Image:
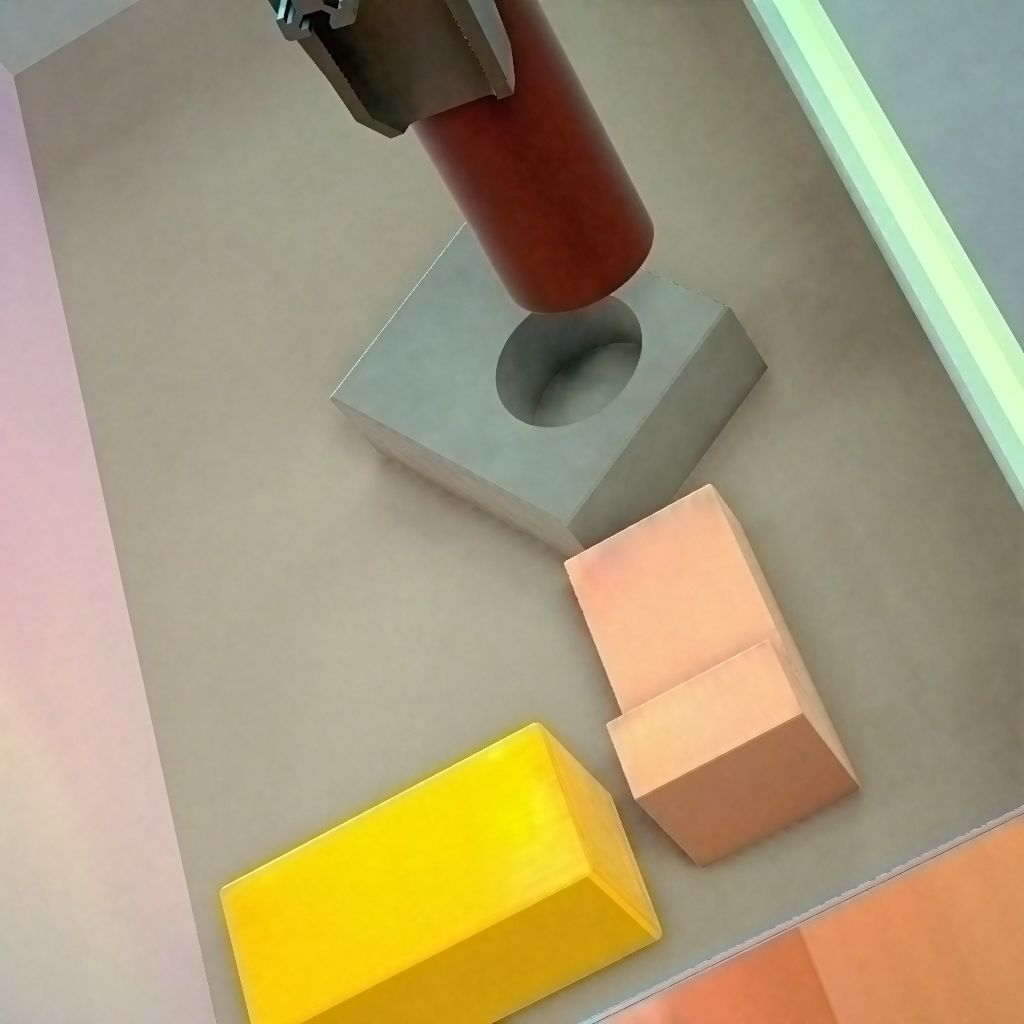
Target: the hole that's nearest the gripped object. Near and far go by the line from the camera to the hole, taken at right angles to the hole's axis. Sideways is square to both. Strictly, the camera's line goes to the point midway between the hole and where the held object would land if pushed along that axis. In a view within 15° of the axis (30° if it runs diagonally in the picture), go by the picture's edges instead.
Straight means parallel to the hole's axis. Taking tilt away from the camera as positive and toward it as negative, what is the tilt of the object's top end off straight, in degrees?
+12°

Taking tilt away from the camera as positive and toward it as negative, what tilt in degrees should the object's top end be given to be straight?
-12°

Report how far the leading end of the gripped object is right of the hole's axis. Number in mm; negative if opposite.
12

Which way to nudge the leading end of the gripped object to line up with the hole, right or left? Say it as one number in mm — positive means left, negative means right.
12

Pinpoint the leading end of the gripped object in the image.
[581, 259]

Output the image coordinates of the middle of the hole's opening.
[568, 358]

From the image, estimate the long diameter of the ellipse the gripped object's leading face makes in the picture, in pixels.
161 px

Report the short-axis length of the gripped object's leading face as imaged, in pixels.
91 px

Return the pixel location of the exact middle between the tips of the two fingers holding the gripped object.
[456, 53]

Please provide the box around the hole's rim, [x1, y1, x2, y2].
[495, 292, 642, 427]

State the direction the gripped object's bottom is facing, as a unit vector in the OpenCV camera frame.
[0.42, 0.66, 0.63]

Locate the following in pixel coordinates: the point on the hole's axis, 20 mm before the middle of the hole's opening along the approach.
[520, 295]

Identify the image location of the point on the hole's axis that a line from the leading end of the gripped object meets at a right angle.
[510, 281]

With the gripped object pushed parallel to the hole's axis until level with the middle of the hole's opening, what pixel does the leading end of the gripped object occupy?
[636, 338]

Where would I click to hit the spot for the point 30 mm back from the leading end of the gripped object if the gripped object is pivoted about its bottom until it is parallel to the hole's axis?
[505, 150]
